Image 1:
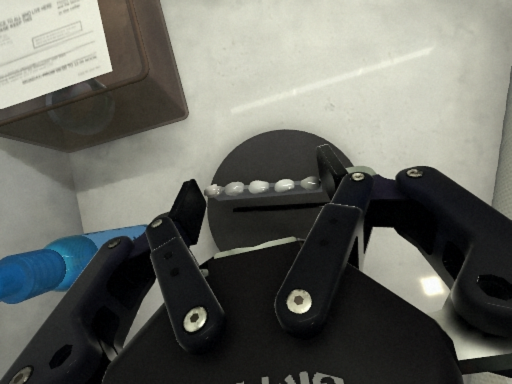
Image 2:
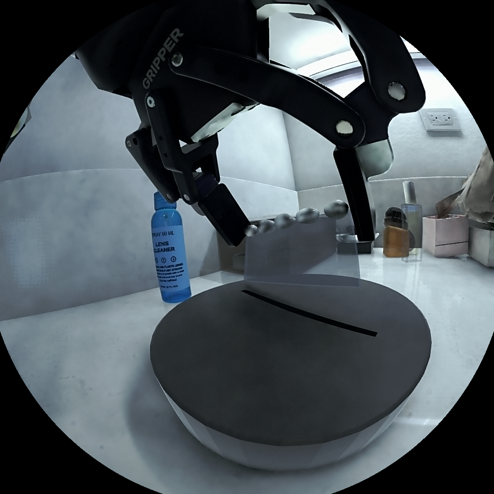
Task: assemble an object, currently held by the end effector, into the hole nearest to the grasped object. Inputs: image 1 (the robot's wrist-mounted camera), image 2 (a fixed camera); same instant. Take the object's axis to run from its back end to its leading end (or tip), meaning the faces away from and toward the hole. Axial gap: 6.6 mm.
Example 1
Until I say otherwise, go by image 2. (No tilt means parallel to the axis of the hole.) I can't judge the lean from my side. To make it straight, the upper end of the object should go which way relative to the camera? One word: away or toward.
toward

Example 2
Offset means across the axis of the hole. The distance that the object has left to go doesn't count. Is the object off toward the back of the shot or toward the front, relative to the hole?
Toward the back

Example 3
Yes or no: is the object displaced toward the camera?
No
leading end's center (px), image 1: (267, 195)
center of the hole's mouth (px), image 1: (283, 207)
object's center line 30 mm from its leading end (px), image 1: (257, 187)
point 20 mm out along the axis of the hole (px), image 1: (284, 208)
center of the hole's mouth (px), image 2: (291, 309)
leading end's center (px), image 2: (287, 284)
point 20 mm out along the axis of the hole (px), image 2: (290, 264)
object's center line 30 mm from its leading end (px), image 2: (284, 225)
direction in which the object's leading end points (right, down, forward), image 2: [0.05, 1.00, -0.08]
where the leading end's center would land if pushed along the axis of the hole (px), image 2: (287, 296)
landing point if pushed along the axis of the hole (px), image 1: (268, 195)
